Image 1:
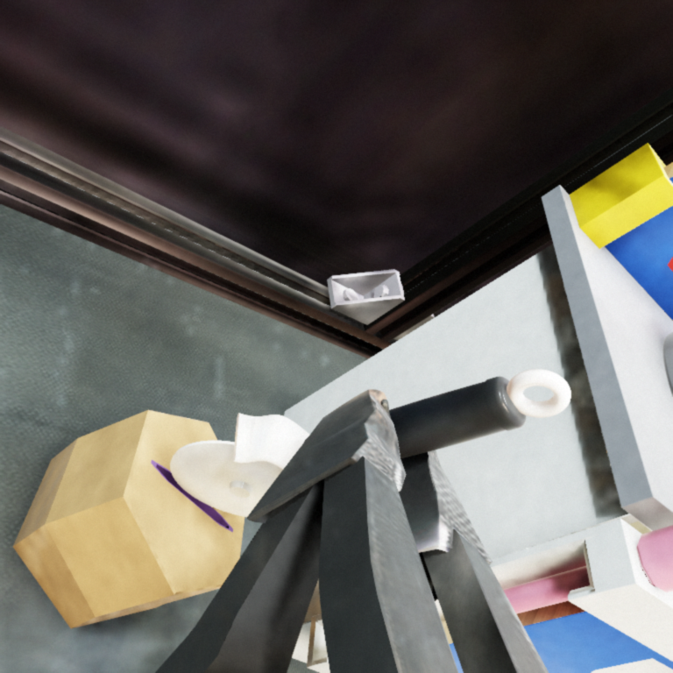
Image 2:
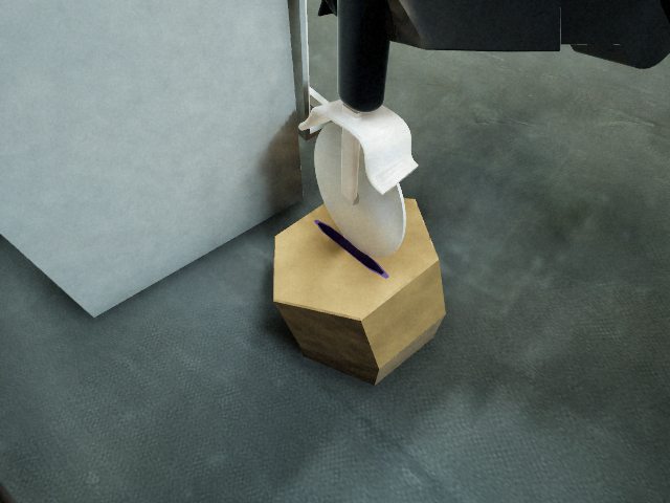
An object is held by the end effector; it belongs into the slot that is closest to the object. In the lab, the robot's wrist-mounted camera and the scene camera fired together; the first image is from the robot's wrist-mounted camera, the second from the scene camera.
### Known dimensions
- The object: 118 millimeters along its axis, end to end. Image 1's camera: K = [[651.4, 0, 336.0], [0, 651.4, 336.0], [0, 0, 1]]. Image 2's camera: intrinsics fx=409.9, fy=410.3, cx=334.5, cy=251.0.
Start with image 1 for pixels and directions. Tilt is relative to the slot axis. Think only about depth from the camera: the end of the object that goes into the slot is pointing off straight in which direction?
Away from the camera
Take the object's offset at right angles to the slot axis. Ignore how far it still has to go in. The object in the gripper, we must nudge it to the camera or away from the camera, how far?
Away from the camera, 2.2 mm.
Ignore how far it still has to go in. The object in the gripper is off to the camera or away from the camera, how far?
To the camera, 2.2 mm.
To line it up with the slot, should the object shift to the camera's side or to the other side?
the other side
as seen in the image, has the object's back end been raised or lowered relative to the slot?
it's been lowered.
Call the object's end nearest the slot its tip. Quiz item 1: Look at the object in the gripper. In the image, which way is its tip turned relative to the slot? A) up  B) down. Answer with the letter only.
A
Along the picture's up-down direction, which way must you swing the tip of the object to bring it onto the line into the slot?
Downward
